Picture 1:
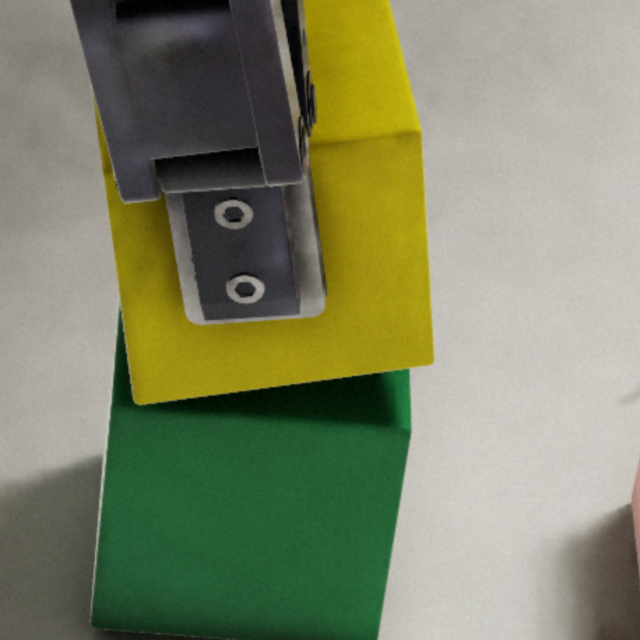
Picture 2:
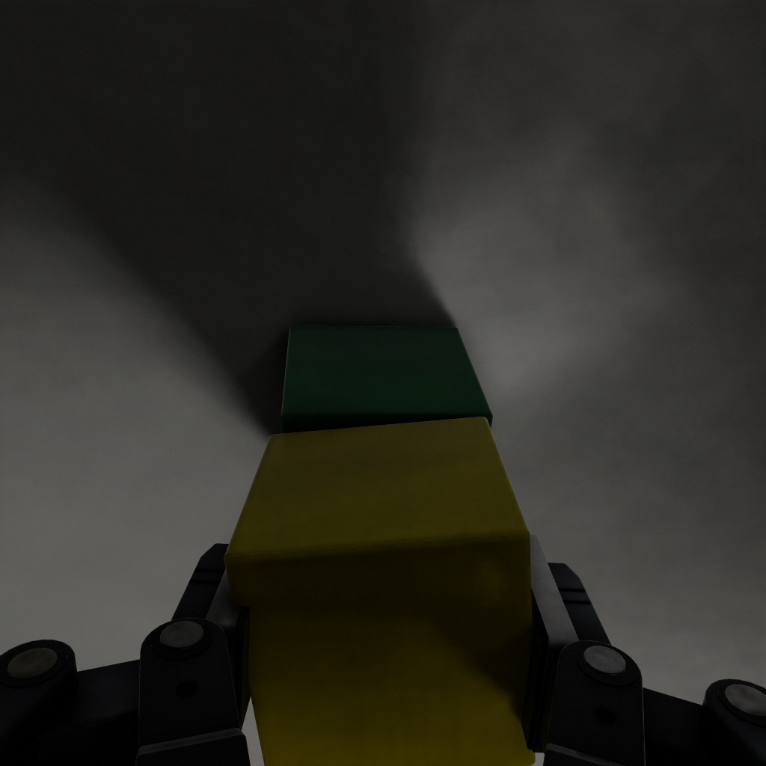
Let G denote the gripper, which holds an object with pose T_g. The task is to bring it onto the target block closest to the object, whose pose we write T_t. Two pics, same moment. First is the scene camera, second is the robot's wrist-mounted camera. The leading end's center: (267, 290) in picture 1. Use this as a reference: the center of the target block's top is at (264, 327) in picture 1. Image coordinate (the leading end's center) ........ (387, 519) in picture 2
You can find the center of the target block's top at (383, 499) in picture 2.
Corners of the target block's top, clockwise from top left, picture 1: (124, 228), (407, 254), (413, 431), (110, 405)
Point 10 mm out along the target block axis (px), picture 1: (270, 279)
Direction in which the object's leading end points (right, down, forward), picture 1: [0.05, 0.75, 0.65]
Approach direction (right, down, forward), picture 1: [-0.13, 0.80, 0.58]
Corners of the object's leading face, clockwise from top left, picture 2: (269, 433), (486, 414), (494, 597), (298, 613)
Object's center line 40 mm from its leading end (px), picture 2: (388, 632)
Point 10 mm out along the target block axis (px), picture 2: (387, 527)
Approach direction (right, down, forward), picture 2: [-0.08, -0.49, 0.87]
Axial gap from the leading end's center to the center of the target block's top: 8 mm
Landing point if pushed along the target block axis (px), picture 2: (384, 499)
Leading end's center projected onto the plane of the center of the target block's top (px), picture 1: (263, 326)
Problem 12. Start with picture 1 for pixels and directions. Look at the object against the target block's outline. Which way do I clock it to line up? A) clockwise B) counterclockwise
A
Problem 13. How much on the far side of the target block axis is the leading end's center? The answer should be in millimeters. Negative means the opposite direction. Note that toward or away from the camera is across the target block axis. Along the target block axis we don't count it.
0
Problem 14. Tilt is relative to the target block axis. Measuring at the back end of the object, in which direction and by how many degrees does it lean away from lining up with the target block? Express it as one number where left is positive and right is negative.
+10°
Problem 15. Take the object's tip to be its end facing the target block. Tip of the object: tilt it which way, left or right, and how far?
10° to the left
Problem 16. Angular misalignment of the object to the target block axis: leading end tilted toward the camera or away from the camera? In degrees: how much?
Away, 5°
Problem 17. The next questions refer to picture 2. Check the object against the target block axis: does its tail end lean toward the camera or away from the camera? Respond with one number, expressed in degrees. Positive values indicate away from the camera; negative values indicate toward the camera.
-11
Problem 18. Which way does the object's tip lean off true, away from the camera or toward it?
Away
